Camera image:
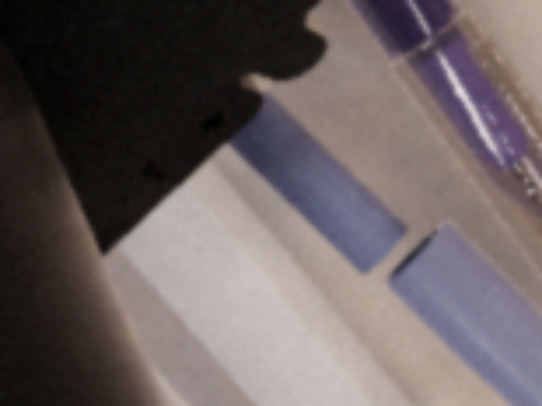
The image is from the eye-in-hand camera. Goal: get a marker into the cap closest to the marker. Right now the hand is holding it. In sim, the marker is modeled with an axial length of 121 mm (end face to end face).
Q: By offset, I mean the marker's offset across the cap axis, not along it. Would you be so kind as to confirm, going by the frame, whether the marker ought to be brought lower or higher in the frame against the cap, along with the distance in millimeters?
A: Higher, 2.4 mm
